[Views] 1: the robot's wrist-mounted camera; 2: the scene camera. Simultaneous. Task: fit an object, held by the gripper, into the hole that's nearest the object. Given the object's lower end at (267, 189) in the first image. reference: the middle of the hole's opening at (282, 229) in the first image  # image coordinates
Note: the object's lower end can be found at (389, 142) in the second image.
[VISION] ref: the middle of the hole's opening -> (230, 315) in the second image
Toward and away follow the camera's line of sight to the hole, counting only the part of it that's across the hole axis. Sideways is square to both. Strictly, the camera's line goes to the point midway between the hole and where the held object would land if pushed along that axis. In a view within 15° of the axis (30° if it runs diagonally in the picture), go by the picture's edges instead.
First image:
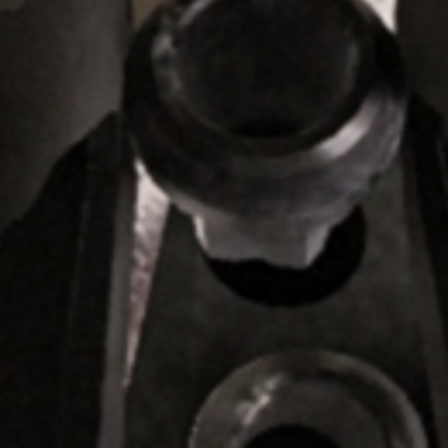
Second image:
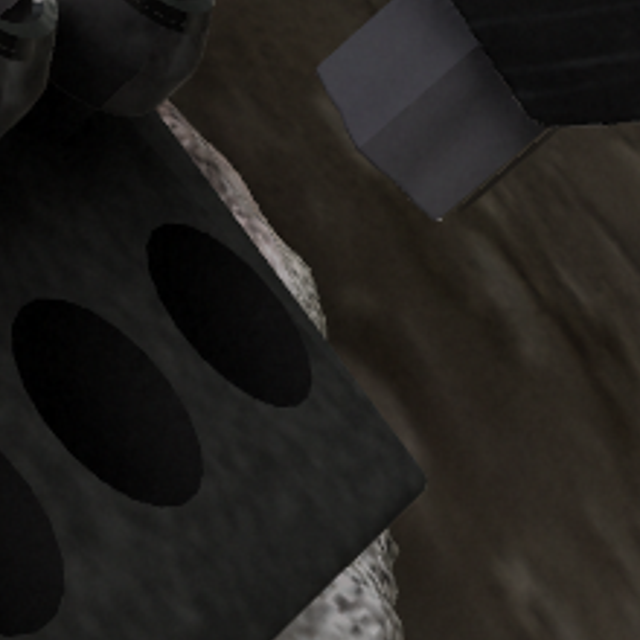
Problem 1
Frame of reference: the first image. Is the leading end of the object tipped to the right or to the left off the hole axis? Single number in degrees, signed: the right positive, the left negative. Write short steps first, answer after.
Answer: Leading end at (267, 189)
20 mm back along its center line: (264, 103)
If it were straight, that would be at (285, 102)
The difference has a component of 19.7 px to the left
At about 12.89 px/mm, that's 19.7 / 12.89 = 1.5 mm
Its tail end leans asin(1.5 / 20) = 4° that way, so its leading end points to the right
=> 4

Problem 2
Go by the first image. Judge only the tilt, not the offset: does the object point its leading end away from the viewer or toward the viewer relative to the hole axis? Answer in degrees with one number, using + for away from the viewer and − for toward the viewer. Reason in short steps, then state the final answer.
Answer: If it were straight, the object would be seen about 21° from end-on
It's seen about 20° from end-on
Its tail end leans 21 - 20 = 1° toward the viewer, so its leading end points away from the viewer
=> 1

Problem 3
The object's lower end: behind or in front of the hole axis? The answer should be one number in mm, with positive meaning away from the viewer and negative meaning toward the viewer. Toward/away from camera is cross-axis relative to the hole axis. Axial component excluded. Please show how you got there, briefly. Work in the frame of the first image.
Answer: The first image: leading end at (267, 189), hole at (282, 229)
The second image: leading end at (389, 142), hole at (230, 315)
Let g be the gap along the axis, d the offset away from the first image's camera, and s the offset to the right in the first image
s ≈ -2.5 mm
In the first image it looks 3.4 mm out along the axis: 0.33 g + 0.94 d + 0.03 s = 3.4
In the second image it looks 18.3 mm out along the axis: 0.9 g - 0.1 d - 0.42 s = 18.3
Solving: g = 18.8 mm, d = -2.9 mm
=> -2.9

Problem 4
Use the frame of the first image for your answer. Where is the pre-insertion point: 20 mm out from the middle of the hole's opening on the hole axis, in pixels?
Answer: (300, 164)

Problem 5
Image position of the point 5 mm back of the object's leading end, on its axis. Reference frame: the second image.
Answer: (436, 102)

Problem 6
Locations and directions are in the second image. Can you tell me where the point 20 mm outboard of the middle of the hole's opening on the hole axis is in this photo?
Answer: (407, 165)

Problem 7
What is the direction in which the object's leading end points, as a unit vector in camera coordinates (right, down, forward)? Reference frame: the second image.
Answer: [-0.71, 0.58, 0.39]

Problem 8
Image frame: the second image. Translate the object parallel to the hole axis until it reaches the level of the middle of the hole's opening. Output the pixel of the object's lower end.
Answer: (224, 283)

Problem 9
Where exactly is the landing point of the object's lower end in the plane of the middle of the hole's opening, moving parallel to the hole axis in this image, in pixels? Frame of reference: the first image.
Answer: (254, 248)

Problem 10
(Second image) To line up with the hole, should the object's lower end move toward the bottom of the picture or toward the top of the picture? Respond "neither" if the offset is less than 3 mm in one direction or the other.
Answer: neither

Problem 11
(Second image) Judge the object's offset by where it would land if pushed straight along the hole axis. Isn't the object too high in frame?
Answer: Yes
